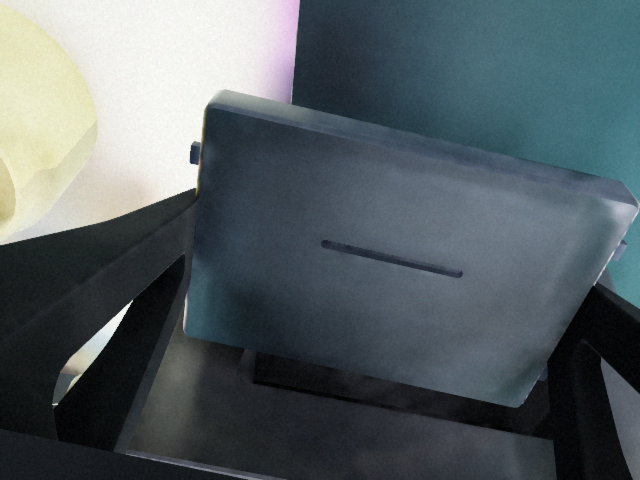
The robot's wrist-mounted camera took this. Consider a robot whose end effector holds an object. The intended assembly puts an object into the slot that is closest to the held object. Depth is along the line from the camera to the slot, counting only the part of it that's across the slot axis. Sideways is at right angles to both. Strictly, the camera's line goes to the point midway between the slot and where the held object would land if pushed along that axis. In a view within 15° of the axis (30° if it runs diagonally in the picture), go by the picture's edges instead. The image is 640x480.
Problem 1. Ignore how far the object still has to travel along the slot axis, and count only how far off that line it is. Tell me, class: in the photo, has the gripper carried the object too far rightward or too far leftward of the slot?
It has carried it too far leftward.
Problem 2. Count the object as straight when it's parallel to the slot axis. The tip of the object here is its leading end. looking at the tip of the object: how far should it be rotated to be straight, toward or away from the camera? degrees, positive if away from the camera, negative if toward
+8.0°
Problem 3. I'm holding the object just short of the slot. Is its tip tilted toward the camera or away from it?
Toward the camera.
